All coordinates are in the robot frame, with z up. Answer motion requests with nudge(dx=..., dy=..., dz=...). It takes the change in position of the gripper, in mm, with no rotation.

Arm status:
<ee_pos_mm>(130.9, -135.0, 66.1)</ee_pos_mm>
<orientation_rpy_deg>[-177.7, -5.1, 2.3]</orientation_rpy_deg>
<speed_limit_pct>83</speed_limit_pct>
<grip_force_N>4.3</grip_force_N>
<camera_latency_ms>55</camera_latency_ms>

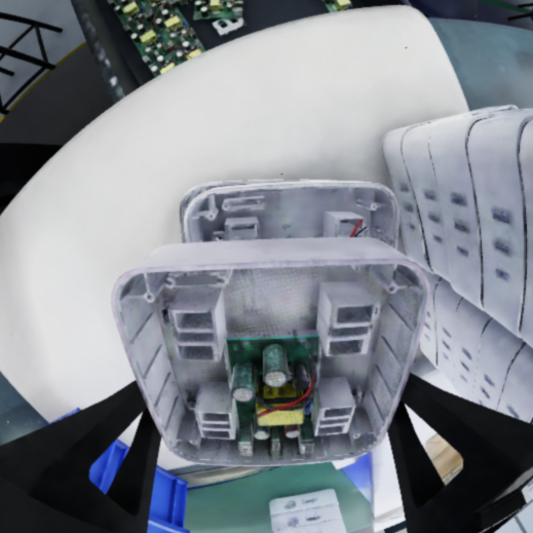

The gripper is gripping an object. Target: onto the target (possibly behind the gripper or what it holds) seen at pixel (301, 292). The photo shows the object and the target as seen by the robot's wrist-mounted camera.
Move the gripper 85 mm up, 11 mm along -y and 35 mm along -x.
nudge(dx=-35.0, dy=-11.0, dz=85.0)
